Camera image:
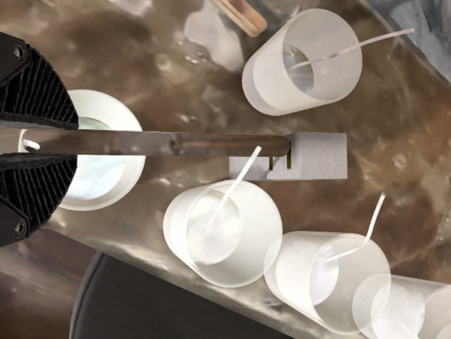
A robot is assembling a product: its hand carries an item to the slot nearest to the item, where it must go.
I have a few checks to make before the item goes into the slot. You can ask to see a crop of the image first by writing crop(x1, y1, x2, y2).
crop(230, 80, 340, 190)
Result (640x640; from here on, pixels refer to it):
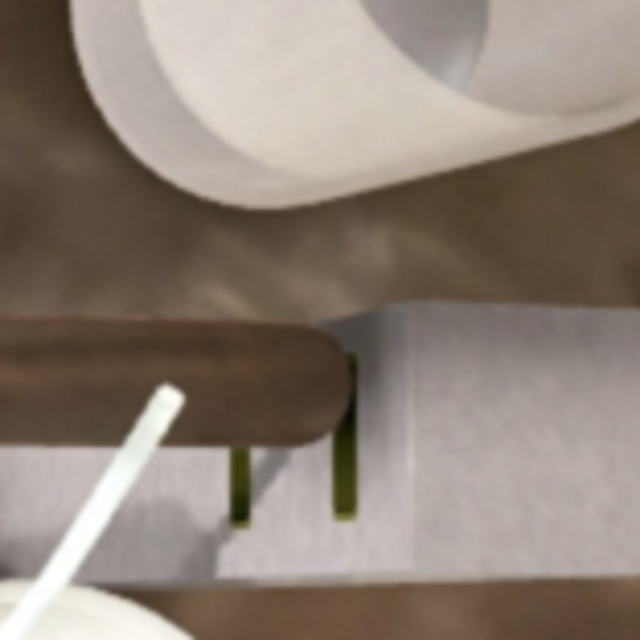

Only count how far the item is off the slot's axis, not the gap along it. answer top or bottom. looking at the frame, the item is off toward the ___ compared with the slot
top

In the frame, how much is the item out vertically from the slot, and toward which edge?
4.6 mm, toward the top edge

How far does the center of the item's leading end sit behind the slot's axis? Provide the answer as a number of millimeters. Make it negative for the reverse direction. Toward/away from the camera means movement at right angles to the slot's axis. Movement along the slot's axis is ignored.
-3.2

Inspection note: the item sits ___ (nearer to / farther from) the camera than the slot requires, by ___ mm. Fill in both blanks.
Nearer to, 3.2 mm

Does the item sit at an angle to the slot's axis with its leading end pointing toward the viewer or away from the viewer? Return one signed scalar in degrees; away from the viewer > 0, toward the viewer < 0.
2

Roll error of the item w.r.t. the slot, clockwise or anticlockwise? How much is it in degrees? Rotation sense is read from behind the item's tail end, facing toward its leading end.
7° clockwise

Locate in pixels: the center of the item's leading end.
(348, 385)

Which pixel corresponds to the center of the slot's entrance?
(344, 437)

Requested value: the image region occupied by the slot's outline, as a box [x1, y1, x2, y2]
[332, 361, 356, 512]

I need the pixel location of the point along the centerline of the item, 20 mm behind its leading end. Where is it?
(139, 381)

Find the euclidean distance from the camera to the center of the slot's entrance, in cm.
23.0 cm

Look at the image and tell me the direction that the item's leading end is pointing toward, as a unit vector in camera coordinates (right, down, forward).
[0.93, 0.00, 0.36]

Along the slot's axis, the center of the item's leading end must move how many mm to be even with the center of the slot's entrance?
1.4 mm

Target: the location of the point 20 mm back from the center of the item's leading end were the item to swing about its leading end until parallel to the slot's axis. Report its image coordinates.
(135, 379)

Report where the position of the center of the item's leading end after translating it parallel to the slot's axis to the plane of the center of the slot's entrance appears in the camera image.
(363, 386)
